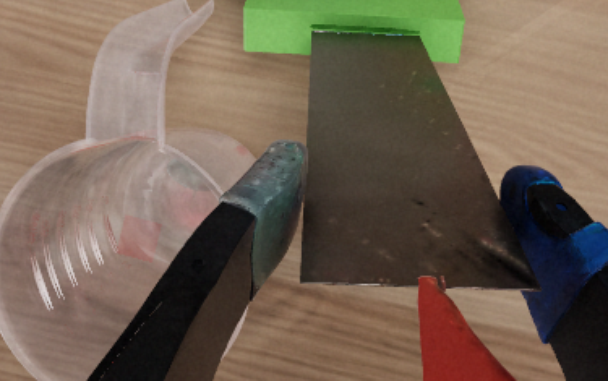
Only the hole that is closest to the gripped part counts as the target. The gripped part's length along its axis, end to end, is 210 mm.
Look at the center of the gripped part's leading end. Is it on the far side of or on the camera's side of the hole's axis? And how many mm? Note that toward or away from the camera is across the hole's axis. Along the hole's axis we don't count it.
0.3 mm to the far side

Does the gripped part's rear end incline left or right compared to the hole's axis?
Right

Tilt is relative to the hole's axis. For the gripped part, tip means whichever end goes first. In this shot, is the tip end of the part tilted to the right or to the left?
It's tilted to the left.

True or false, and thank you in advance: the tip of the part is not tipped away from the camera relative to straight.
False

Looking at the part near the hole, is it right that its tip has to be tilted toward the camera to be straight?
Yes

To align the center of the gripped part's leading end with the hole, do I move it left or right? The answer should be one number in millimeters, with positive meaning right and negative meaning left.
-0.1

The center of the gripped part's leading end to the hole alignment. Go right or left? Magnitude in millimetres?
0.1 mm left

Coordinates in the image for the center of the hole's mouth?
(365, 29)

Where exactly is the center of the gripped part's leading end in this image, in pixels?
(365, 33)

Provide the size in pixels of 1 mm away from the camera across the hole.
2.2

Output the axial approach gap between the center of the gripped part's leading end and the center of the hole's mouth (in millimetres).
2.9

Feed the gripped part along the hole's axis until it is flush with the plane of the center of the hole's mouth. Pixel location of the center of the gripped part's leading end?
(365, 29)

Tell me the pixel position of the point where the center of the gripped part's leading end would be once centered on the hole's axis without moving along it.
(365, 32)
